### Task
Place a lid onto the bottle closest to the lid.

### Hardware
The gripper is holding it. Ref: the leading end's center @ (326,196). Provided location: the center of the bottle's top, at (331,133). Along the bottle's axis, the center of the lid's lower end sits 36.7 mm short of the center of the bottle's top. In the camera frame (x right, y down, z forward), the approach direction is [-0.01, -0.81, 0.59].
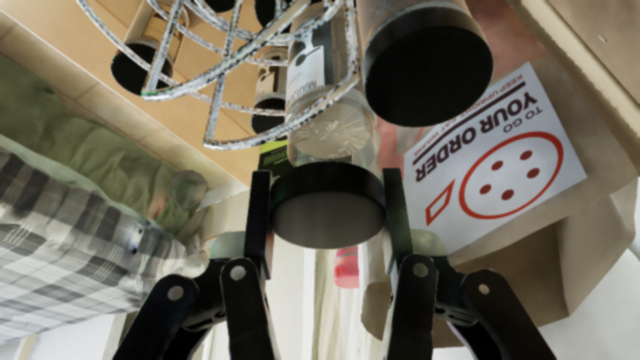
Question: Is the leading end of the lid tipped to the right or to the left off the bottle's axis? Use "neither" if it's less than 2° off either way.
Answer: neither
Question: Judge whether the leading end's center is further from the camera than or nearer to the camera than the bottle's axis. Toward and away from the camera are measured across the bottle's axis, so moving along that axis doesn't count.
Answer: Nearer
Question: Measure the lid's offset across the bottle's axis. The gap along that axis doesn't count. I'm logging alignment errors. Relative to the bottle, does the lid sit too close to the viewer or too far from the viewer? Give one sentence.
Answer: It sits too close to the viewer.
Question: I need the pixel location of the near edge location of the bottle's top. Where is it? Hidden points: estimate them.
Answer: (330,103)
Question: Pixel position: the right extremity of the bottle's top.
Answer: (371,131)
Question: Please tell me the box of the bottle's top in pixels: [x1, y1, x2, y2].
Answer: [290, 103, 371, 158]
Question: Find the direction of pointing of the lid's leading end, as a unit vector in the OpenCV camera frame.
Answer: [-0.01, -0.80, 0.60]
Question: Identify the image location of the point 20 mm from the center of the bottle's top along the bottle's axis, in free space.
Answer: (332,167)
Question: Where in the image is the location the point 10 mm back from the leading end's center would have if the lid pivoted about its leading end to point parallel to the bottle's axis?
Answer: (327,218)
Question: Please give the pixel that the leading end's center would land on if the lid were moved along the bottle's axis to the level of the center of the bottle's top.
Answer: (324,129)
